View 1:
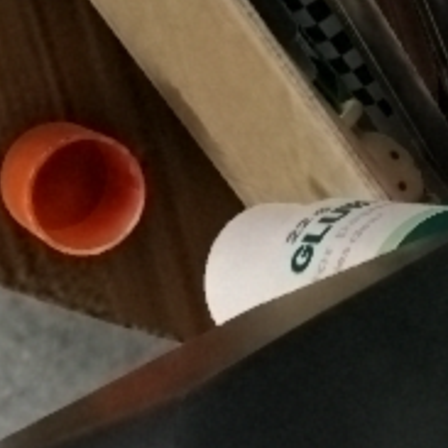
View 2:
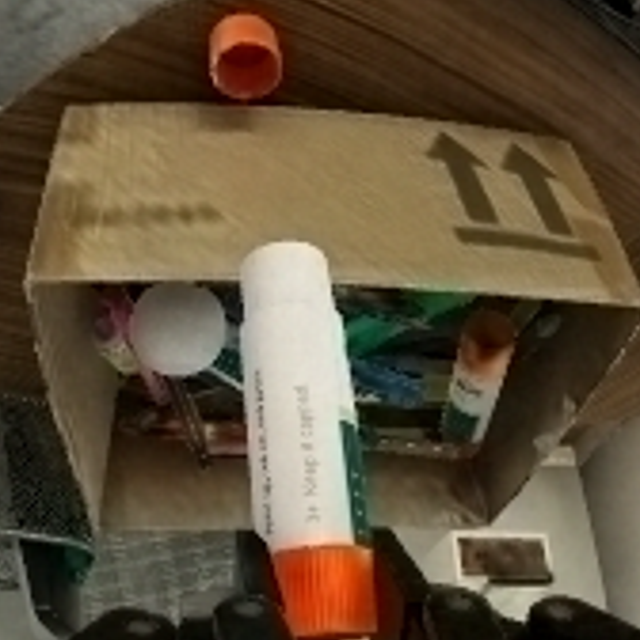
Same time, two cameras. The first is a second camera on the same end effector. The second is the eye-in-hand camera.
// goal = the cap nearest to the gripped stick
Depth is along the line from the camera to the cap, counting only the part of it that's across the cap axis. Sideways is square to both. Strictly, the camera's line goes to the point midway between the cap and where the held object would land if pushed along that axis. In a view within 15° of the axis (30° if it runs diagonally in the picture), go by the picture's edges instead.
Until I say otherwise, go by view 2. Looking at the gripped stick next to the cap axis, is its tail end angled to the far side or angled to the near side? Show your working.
Leading end at x=283, y=267
50 mm back along its center line: x=303, y=437
If it were straight, that would be at x=300, y=423
The difference has a component of 16.2 px to the far side
At about 2.18 px/mm, that's 16.2 / 2.18 = 7.4 mm
Its tail end leans asin(7.4 / 50) = 9° that way, so its leading end points to the near side
Answer: far side

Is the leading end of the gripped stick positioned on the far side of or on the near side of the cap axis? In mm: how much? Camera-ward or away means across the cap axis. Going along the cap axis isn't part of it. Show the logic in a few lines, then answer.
View 2: leading end at x=283, y=267, cap at x=246, y=71
View 1: leading end at x=272, y=278, cap at x=86, y=194
Let g be the gap along the axis, d the offset away from view 2's camera, and s the offset to the right in view 2
s ≈ 3.7 mm
In view 2 it looks 53.9 mm out along the axis: 0.5 g + 0.86 d - 0.01 s = 53.9
In view 1 it looks -2.5 mm across the axis (down is positive): -0.98 d - 0.18 s = -2.5
Solving: g = 104.7 mm, d = 1.9 mm
Answer: far side, 1.9 mm

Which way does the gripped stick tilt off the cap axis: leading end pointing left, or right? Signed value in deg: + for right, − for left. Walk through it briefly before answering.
Leading end at x=283, y=267
50 mm back along its center line: x=303, y=437
If it were straight, that would be at x=300, y=423
The difference has a component of 1.4 px right
At about 4.25 px/mm, that's 1.4 / 4.25 = 0.3 mm
Its tail end leans asin(0.3 / 50) = 0° that way
Answer: 0

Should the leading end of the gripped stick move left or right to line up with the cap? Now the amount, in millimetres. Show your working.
Leading end at x=283, y=267, cap at x=246, y=71
Gap along the axis ≈ 103.8 mm
Pushed straight in, it lands at x=257, y=74
Its miss has a component of 9.9 px right
Scale that way ≈ 2.7 px/mm
Offset = 9.9 / 2.7 = 3.7 mm
Answer: left, 3.7 mm
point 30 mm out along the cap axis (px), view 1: x=131, y=219
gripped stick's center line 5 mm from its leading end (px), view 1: x=288, y=281
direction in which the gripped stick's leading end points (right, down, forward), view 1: [-0.51, 0.00, 0.86]
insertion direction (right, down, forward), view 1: [-0.43, -0.12, 0.90]
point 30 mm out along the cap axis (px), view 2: x=252, y=113
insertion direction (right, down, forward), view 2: [0.00, -0.86, 0.51]
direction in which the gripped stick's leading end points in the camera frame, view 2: [-0.04, -0.92, 0.38]
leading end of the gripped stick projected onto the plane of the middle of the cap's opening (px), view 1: x=79, y=177

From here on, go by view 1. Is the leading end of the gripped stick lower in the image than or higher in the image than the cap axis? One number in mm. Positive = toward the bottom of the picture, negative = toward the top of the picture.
-2.5
